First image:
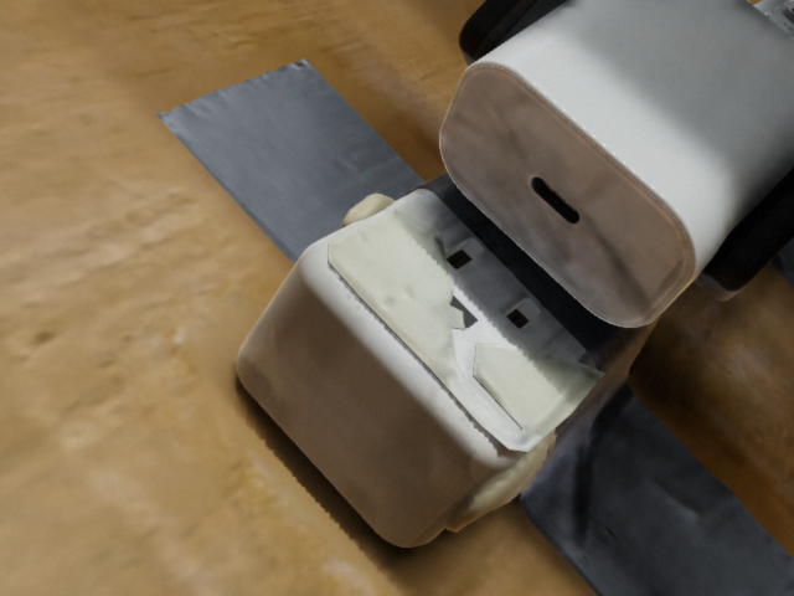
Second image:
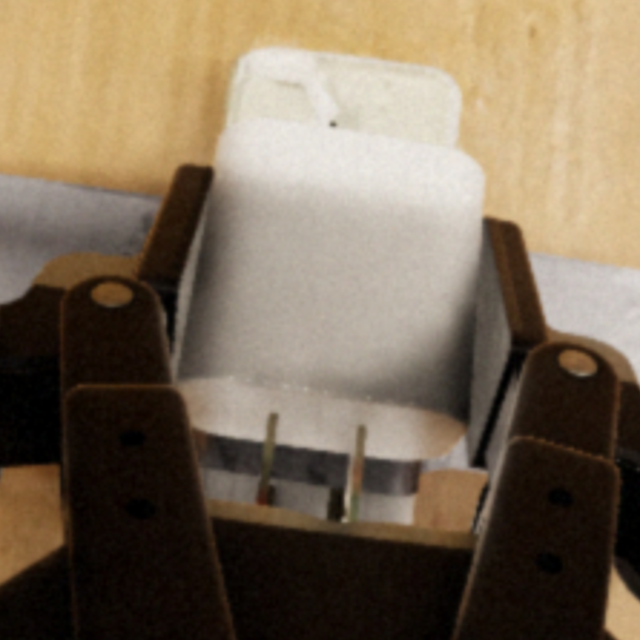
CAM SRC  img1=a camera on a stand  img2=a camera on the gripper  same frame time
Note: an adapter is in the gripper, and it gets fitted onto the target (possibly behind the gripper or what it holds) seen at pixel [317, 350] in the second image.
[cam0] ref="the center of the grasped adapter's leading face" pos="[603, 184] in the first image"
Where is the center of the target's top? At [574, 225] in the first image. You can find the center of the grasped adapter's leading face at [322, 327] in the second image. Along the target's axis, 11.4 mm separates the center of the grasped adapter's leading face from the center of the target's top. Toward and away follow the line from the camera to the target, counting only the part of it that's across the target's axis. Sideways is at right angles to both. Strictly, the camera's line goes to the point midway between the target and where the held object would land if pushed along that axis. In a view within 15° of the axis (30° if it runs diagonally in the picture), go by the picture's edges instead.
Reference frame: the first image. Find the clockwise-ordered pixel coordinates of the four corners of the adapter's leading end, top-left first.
[443, 178], [601, 62], [752, 190], [606, 330]

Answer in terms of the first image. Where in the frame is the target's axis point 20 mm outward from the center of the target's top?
[648, 143]

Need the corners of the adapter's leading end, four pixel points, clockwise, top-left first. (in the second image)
[239, 200], [433, 231], [413, 464], [199, 434]

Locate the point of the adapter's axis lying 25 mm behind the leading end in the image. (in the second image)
[341, 262]

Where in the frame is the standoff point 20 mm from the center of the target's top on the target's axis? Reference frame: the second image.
[317, 349]

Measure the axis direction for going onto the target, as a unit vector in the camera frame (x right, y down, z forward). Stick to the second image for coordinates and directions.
[-0.07, 0.02, 1.00]

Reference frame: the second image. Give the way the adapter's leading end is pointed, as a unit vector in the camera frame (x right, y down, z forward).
[-0.16, 0.36, 0.92]

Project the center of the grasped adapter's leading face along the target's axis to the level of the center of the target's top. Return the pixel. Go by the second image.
[322, 329]

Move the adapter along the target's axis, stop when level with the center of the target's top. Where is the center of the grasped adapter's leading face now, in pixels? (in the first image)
[562, 230]

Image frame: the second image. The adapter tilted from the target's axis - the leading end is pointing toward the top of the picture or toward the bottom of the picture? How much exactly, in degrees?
Down, 20°

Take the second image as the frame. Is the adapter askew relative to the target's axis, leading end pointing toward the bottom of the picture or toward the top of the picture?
Down

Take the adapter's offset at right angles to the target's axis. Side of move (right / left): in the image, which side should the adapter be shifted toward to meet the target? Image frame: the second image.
Left

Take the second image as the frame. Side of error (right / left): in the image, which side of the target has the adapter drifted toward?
Right

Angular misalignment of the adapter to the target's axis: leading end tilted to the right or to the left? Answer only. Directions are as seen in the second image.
Left

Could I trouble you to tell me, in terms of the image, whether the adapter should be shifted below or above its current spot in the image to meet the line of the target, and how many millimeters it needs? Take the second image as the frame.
Below, 3.8 mm

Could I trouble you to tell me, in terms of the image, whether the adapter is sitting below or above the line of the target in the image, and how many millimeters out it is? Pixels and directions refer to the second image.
Above, 3.8 mm

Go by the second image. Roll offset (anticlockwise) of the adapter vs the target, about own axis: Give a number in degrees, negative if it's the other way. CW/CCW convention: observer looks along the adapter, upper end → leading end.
-1

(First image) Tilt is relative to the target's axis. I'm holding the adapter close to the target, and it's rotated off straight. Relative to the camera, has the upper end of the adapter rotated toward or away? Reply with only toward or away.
toward

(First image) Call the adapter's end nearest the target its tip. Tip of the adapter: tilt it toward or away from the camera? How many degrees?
Toward, 20°

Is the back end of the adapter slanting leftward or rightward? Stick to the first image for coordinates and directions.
It slants leftward.

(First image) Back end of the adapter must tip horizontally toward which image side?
Right
